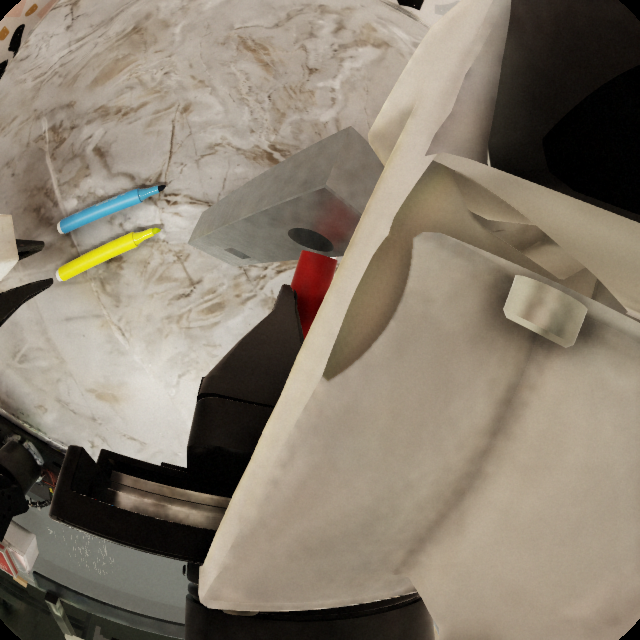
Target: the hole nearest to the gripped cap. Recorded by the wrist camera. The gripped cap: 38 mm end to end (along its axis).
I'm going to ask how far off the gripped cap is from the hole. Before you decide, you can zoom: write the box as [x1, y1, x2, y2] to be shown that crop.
[240, 180, 410, 350]
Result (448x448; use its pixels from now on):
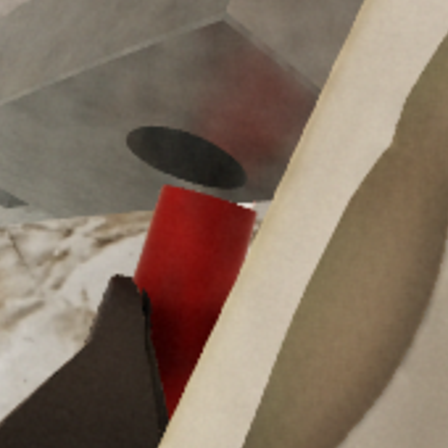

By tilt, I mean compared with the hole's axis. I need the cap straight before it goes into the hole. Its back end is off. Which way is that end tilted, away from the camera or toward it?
Away from the camera.

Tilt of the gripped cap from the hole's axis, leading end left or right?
Left

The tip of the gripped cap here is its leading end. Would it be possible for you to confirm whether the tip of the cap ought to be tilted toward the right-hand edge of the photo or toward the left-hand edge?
It ought to be tilted toward the right-hand edge.

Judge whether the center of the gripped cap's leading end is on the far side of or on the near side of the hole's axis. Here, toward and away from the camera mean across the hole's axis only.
Near side

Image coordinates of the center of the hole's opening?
[185, 158]

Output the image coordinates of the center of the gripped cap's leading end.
[210, 198]

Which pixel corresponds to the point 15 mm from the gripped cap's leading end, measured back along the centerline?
[183, 290]

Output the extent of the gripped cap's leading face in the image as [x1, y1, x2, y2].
[162, 184, 258, 212]

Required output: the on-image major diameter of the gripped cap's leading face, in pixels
100

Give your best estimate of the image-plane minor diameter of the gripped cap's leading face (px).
6

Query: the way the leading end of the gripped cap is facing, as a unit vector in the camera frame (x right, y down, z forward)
[0.28, -0.95, -0.14]

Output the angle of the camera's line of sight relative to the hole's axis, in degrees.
69

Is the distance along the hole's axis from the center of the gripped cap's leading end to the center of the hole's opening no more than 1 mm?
No

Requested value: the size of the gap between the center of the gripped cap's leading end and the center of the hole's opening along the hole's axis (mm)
6.6

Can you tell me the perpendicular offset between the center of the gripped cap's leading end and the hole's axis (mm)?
7.4
